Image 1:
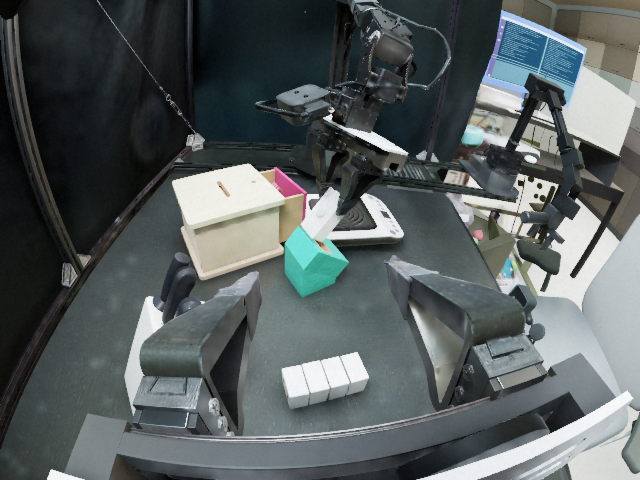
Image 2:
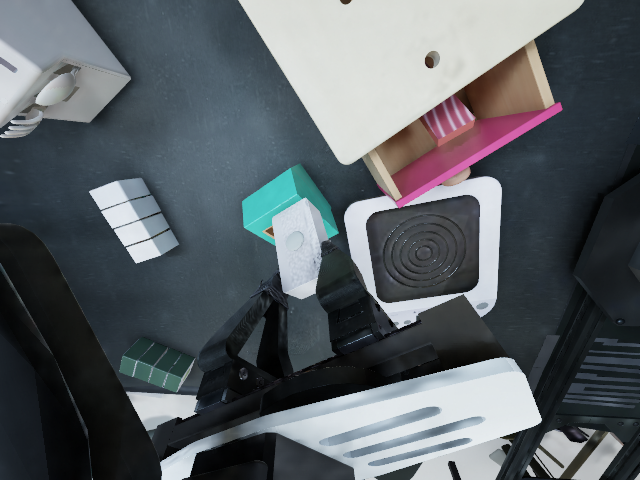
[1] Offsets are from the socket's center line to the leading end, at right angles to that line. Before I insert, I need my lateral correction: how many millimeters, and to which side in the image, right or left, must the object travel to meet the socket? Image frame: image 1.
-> 20 mm, right

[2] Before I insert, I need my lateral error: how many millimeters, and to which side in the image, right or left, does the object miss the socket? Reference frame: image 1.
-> 20 mm, left

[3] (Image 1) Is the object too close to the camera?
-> No.

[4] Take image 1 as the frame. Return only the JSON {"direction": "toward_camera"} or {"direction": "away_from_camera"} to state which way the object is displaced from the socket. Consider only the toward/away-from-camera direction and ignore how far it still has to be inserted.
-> {"direction": "away_from_camera"}
